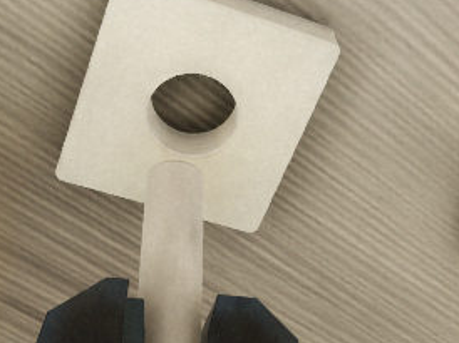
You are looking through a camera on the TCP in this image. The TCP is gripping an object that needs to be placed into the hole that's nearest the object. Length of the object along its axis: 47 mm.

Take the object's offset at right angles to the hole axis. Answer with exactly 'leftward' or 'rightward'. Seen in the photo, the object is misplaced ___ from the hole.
leftward

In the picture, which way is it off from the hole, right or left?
left

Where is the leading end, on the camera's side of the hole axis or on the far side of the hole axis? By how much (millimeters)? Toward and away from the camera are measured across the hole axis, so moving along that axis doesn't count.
Camera's side, 4.1 mm

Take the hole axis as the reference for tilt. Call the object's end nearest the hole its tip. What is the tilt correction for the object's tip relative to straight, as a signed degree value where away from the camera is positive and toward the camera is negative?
+24°

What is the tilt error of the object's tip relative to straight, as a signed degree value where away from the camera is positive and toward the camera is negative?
-24°

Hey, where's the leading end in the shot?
[175, 174]

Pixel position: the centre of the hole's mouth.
[192, 116]

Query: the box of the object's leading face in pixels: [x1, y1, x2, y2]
[147, 157, 204, 191]

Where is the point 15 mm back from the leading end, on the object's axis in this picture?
[171, 258]

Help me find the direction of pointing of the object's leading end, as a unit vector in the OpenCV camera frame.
[-0.02, -0.80, 0.60]

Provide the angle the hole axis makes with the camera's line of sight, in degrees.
26°

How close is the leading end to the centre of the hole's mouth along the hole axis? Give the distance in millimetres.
29.8 mm

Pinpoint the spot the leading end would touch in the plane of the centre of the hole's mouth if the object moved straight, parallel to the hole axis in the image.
[182, 96]
